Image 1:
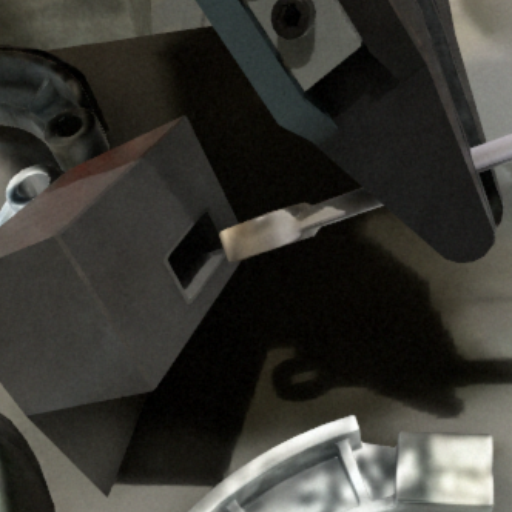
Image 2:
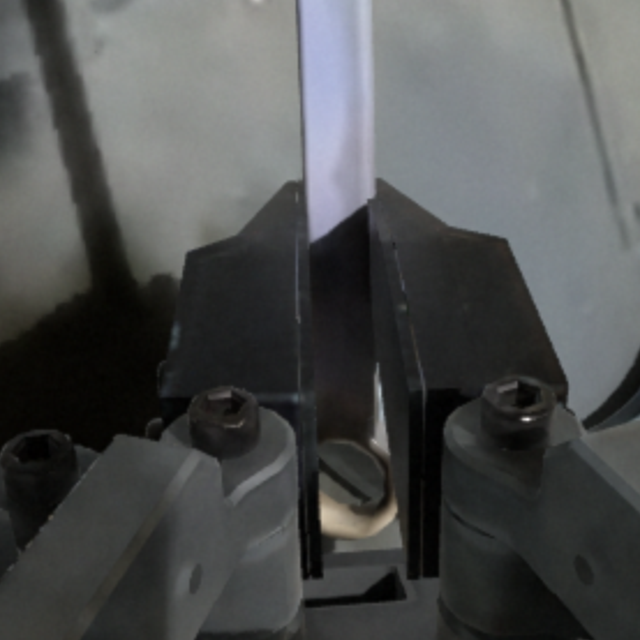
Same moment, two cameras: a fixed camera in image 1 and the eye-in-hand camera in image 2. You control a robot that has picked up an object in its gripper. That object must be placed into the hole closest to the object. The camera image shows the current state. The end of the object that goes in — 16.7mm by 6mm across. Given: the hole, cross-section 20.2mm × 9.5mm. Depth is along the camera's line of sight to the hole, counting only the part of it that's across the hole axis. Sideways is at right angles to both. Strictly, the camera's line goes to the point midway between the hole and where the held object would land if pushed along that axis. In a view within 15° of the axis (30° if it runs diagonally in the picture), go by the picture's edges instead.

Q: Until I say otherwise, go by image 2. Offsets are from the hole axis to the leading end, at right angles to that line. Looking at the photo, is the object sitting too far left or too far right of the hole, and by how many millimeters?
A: Too far right, 2.5 mm

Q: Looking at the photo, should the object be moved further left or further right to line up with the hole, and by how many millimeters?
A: Further left, 2.5 mm

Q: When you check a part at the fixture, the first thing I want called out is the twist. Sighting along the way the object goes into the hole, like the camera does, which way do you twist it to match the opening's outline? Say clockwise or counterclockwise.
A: counterclockwise

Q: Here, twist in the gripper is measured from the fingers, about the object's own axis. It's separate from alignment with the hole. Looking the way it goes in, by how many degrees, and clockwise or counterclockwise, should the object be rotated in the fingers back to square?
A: It should be rotated 16° counterclockwise back to square.

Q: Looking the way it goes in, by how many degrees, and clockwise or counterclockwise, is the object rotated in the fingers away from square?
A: It's rotated 16° clockwise away from square.

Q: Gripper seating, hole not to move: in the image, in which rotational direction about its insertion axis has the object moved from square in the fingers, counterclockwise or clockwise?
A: Clockwise
